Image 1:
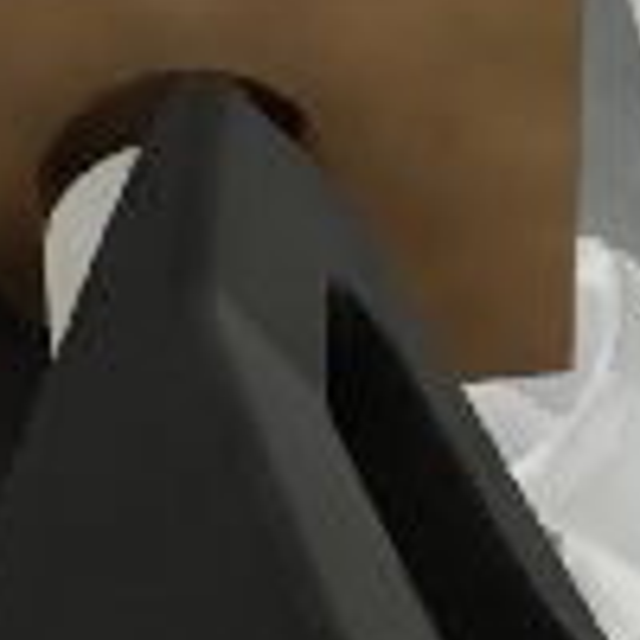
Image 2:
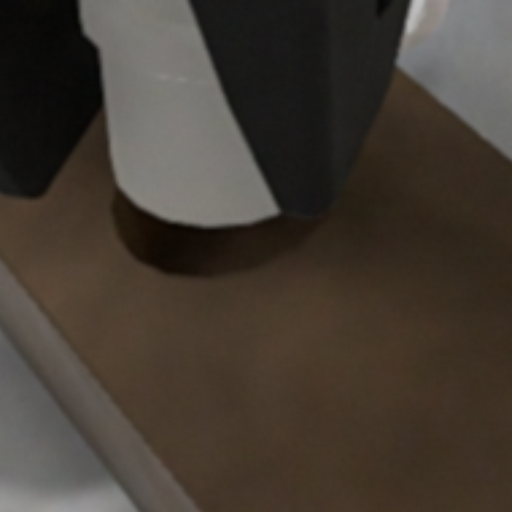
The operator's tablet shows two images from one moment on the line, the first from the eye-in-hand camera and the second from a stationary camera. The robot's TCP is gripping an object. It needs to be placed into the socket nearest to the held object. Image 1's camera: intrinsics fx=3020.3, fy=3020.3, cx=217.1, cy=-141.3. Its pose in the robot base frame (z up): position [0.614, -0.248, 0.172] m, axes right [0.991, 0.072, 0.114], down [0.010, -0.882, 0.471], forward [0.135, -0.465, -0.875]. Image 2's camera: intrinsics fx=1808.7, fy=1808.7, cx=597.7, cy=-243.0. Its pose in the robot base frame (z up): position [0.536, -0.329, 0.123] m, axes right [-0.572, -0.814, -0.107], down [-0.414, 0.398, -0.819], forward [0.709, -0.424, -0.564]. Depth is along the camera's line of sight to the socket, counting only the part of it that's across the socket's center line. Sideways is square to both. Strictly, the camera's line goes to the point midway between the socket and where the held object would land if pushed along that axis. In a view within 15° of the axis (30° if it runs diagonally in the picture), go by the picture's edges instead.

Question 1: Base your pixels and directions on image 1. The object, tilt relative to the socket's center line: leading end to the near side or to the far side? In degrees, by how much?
near side, 13°
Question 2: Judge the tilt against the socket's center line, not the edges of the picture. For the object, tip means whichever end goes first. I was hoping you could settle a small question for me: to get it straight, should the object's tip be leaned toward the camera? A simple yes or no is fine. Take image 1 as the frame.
No
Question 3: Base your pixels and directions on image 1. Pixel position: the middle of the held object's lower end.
[183, 227]
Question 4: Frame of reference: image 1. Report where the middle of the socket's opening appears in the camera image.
[182, 195]
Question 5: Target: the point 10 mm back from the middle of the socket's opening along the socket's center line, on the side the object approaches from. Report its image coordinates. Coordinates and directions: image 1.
[201, 294]
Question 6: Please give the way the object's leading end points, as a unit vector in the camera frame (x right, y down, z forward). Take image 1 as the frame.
[-0.14, -0.66, 0.74]
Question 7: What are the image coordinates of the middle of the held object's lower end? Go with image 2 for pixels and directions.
[227, 156]
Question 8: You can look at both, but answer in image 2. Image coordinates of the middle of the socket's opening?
[229, 182]
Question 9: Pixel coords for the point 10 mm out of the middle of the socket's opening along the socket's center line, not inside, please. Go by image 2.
[199, 89]
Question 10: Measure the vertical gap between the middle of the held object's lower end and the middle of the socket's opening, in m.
0.0027 m
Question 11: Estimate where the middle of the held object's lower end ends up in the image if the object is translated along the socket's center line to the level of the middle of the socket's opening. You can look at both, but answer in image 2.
[235, 181]
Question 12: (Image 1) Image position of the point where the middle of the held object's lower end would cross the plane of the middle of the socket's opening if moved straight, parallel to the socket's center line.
[178, 201]
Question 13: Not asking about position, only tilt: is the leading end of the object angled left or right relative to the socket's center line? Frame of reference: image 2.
left
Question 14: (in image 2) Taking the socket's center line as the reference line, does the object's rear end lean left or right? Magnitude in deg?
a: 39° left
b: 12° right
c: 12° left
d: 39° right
b
